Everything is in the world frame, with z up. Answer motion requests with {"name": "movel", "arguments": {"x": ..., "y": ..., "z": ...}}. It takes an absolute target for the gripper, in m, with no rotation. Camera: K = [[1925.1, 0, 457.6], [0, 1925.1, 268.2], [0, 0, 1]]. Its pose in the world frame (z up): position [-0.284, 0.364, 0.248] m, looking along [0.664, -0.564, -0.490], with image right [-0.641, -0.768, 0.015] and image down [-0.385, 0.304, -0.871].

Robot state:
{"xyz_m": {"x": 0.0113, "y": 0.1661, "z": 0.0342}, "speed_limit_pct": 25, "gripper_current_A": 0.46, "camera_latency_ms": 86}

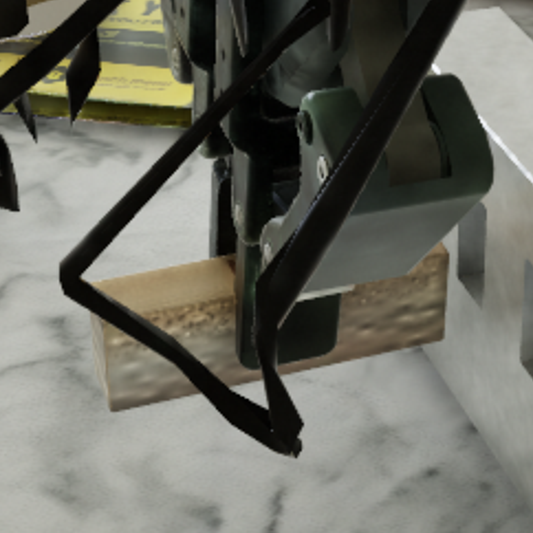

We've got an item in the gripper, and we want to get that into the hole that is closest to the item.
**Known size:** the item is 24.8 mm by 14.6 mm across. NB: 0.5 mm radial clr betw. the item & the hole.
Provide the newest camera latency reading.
86 ms
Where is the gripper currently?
{"x": 0.0113, "y": 0.1661, "z": 0.0342}
